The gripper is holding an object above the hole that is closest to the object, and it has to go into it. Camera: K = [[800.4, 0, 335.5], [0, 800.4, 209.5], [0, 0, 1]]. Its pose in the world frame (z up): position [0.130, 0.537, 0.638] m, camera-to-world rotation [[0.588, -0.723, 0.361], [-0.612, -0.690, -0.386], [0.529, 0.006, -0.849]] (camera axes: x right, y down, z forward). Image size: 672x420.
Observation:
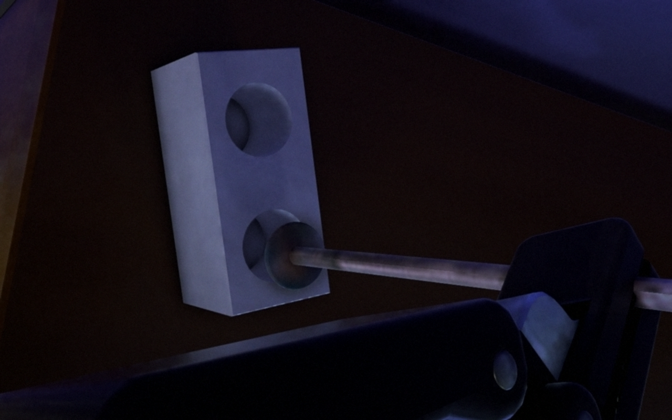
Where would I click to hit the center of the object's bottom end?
(293, 255)
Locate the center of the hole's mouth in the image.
(275, 245)
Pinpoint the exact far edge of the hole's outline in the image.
(307, 249)
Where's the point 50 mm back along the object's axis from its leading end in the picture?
(404, 266)
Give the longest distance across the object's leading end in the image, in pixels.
67 px
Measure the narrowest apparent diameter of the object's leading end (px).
58 px
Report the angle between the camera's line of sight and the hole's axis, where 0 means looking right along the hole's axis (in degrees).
28°
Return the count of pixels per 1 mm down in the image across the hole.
3.5
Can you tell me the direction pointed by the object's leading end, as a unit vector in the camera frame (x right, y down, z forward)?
[-0.55, -0.01, 0.84]
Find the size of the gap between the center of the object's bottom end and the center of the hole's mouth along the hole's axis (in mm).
8.8 mm
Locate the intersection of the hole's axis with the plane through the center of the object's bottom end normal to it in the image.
(290, 247)
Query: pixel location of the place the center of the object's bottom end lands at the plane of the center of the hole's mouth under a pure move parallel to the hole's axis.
(278, 253)
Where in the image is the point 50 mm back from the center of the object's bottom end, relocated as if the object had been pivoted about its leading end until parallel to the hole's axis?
(400, 267)
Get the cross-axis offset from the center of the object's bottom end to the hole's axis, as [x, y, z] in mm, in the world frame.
[1.0, 2.3, 0.0]
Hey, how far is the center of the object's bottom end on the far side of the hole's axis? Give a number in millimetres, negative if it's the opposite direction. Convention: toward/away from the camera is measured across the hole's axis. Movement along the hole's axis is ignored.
1.3
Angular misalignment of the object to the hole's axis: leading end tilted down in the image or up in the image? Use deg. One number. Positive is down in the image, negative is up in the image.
0
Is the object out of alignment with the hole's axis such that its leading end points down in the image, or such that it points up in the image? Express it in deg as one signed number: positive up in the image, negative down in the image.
0
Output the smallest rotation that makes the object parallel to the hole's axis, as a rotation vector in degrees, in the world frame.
[-1, -1, 0]
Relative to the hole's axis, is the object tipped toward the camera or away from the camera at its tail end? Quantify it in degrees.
Away, 1°
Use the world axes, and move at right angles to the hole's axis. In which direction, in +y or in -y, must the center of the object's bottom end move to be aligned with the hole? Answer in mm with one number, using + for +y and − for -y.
2.3
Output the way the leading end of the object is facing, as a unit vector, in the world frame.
[-0.02, 0.02, -1.00]
